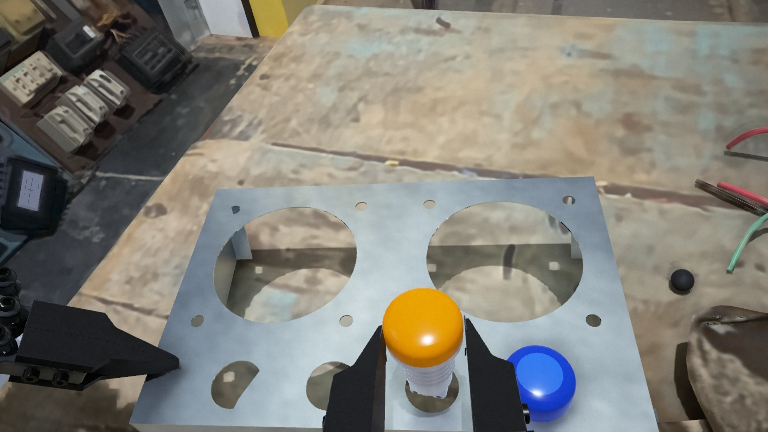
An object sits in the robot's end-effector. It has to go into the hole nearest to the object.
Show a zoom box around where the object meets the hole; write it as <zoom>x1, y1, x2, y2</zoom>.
<zoom>330, 282, 480, 432</zoom>
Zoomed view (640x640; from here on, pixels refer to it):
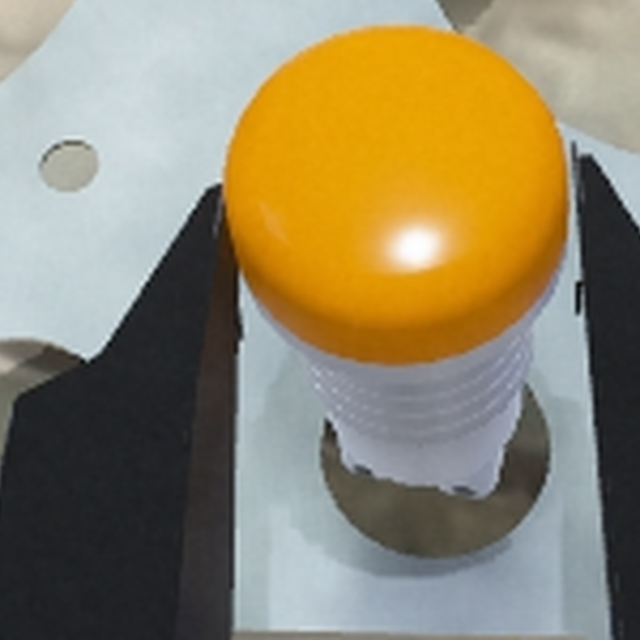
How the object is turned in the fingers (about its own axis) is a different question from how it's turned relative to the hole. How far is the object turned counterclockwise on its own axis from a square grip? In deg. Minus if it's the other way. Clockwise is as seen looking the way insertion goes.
-15.3
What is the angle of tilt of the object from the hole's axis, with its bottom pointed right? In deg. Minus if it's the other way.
0.4
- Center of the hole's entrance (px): (434, 446)
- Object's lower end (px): (430, 435)
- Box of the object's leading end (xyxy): [343, 366, 515, 508]
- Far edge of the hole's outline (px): (421, 341)
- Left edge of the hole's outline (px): (319, 458)
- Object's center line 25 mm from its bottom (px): (412, 304)
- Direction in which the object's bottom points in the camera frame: [0.12, 0.66, 0.74]
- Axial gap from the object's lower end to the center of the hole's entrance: 2.6 mm
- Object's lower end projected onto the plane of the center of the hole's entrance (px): (431, 448)
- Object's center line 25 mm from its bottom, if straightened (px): (414, 302)
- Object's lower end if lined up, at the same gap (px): (433, 433)
